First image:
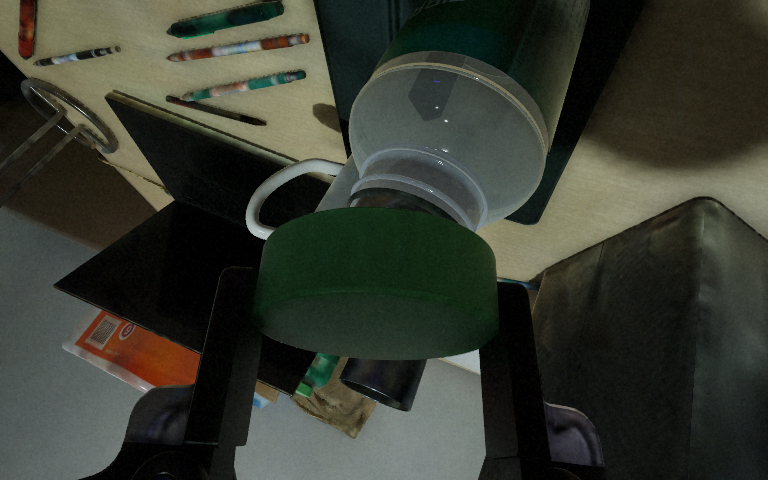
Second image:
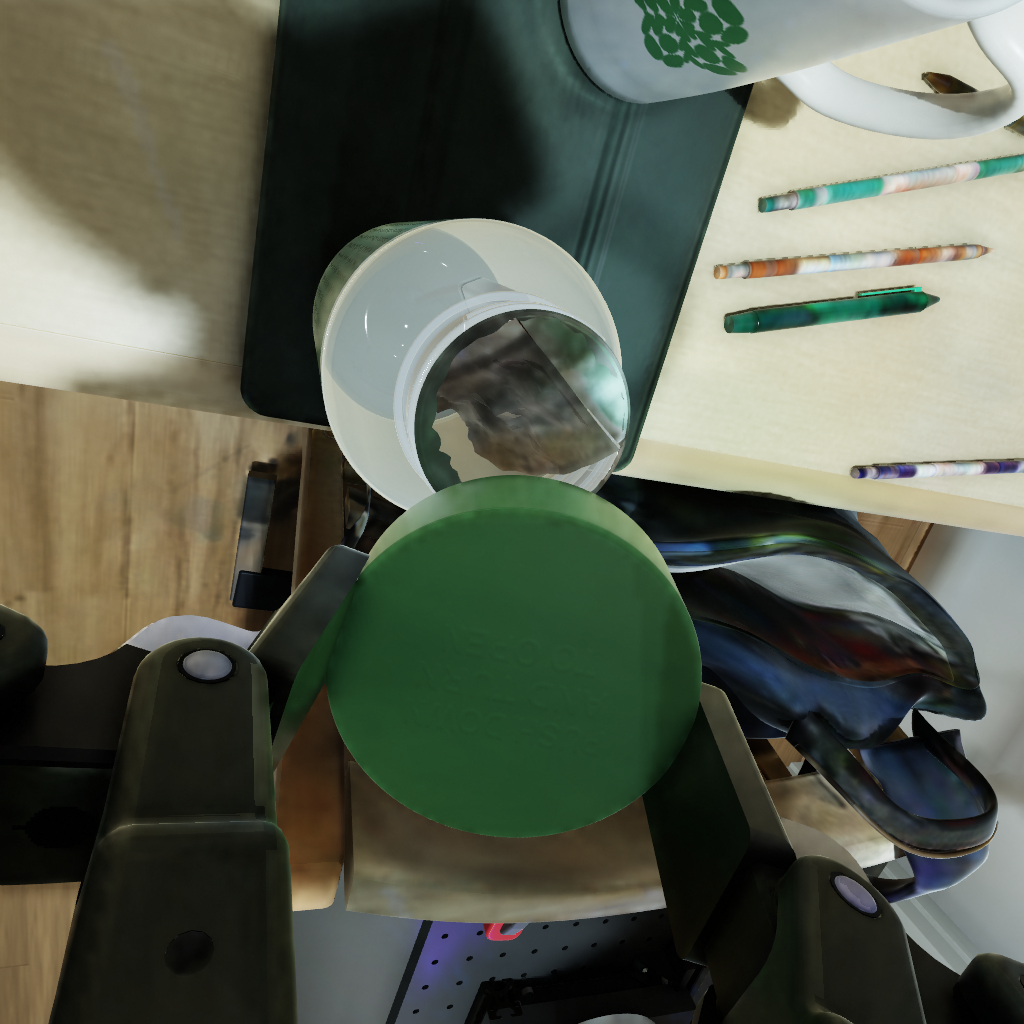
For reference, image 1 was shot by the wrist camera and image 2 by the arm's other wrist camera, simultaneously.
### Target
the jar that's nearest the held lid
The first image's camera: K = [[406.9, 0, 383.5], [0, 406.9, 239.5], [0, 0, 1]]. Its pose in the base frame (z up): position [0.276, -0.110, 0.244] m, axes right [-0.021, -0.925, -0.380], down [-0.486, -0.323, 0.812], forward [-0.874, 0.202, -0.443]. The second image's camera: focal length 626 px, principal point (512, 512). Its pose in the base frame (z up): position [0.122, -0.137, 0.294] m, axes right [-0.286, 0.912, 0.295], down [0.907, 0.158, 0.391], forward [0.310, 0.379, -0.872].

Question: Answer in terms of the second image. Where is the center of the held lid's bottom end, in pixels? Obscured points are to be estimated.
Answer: (514, 633)
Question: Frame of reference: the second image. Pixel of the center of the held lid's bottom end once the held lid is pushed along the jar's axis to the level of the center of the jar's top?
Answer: (475, 559)
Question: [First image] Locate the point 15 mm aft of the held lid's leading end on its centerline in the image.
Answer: (375, 321)
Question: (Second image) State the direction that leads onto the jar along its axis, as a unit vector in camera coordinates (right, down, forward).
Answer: [-0.30, -0.39, 0.87]
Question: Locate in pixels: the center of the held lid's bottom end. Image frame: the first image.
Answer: (379, 267)
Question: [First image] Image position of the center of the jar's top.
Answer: (404, 233)
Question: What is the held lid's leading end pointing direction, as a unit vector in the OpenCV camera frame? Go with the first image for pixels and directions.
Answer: [0.05, -0.88, 0.47]
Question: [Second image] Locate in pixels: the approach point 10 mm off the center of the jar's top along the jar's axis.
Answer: (545, 441)
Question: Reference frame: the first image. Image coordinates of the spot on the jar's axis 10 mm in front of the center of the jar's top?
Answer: (394, 255)
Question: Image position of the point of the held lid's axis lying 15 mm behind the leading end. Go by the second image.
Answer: (512, 678)
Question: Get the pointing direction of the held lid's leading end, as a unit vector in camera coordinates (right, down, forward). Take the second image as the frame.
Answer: [0.02, -0.30, 0.95]
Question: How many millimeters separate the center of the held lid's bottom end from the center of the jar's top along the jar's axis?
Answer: 29.9 mm
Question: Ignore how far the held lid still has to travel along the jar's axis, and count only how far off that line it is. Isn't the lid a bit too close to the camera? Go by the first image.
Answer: Yes
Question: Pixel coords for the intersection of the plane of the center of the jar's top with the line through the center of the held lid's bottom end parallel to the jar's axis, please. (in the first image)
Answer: (417, 183)
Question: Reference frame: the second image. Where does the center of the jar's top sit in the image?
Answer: (529, 427)
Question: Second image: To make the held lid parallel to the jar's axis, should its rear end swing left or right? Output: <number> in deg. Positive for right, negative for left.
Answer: 18
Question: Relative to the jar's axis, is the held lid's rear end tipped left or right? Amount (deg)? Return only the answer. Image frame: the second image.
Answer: Left, 18 degrees
